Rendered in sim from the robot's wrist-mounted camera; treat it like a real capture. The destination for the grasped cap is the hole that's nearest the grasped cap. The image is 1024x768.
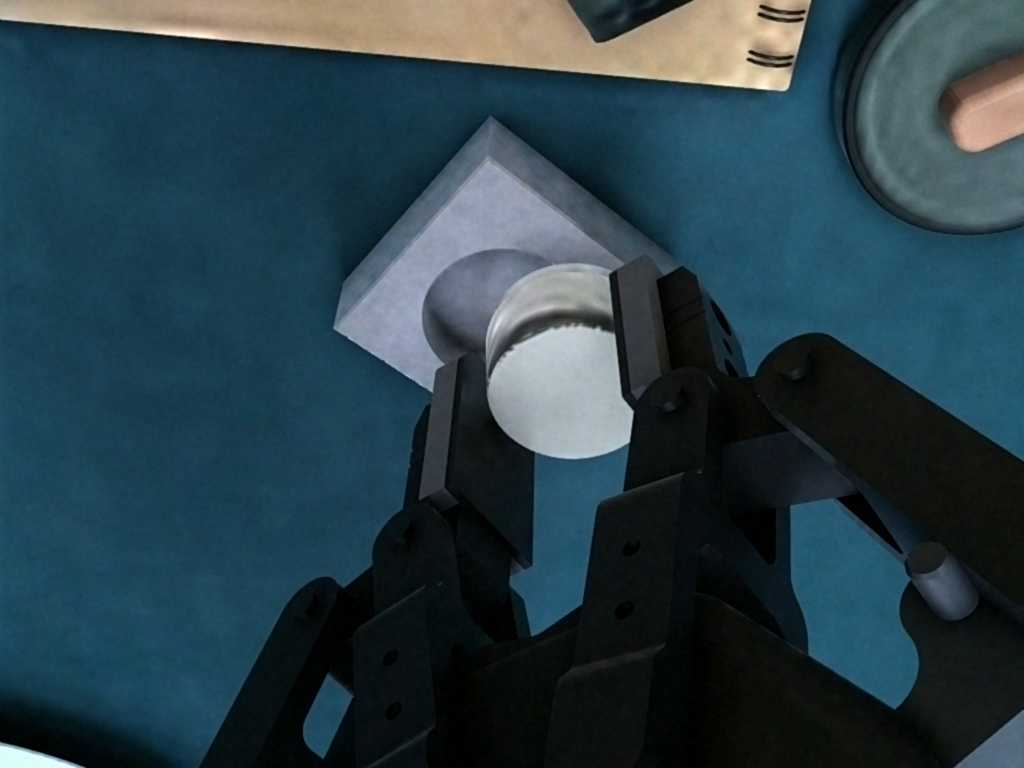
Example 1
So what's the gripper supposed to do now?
Move the grasped cap 13 mm to the left and 11 mm further from the camera. Then guide it straight in.

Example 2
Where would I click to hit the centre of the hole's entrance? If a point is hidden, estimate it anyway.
[503, 319]

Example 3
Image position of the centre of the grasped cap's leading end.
[571, 332]

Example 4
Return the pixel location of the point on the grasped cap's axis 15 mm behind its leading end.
[573, 381]

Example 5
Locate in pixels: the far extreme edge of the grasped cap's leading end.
[571, 397]

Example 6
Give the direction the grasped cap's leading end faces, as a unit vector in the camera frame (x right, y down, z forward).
[0.02, -0.60, 0.80]

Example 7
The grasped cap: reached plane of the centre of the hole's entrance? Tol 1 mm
no

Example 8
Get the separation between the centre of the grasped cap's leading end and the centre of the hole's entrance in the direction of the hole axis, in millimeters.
21 mm

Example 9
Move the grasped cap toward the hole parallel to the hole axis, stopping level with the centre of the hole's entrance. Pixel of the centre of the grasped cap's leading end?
[568, 272]
